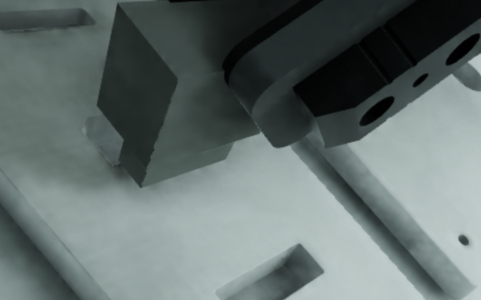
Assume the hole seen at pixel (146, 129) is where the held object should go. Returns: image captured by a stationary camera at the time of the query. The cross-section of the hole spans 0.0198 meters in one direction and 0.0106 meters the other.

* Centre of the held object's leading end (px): (172, 155)
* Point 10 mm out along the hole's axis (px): (156, 89)
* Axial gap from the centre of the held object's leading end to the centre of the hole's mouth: 7.0 mm
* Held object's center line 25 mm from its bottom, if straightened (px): (211, 33)

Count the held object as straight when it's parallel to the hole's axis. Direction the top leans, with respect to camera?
Toward the camera.

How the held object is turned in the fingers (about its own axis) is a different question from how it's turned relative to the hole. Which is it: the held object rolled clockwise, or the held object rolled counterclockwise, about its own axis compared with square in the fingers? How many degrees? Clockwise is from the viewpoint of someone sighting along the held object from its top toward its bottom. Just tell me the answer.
0°

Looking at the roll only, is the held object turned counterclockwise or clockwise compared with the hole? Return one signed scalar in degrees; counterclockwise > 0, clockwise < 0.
0

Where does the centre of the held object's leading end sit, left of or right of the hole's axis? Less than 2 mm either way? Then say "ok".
Right

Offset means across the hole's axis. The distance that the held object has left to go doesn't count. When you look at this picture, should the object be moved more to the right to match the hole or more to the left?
left

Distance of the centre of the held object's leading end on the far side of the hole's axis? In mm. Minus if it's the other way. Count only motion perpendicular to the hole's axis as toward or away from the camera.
-10.9

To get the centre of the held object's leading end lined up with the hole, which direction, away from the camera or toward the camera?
Away
